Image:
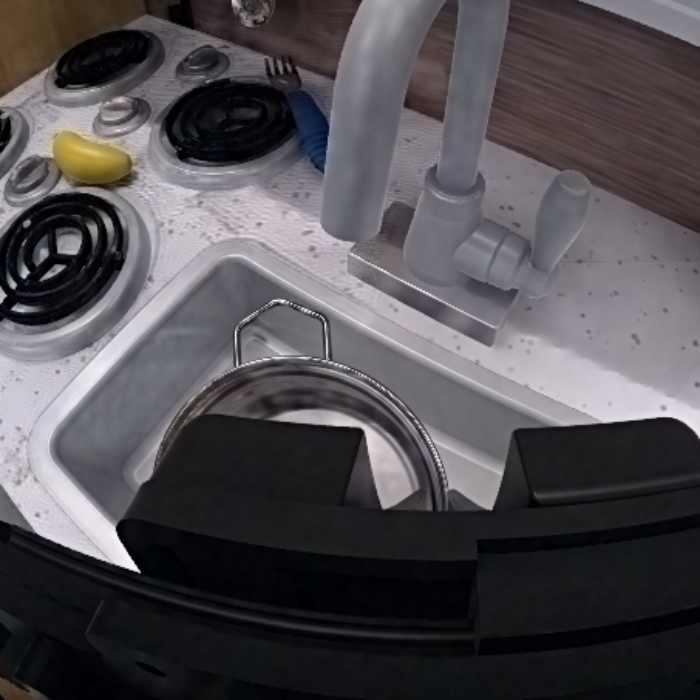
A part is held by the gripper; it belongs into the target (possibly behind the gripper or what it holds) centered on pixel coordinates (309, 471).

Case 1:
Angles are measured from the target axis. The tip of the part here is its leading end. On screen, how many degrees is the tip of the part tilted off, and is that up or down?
12°, up
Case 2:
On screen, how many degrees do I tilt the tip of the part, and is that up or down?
12°, down
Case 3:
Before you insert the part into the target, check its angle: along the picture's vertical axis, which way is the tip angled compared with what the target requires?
Up
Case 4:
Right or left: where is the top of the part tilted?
left
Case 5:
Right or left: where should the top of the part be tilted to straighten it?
right
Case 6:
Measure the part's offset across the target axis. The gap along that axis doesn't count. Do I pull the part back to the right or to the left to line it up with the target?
left
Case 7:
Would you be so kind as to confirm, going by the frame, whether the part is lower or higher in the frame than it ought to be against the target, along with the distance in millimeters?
Lower, 21.7 mm
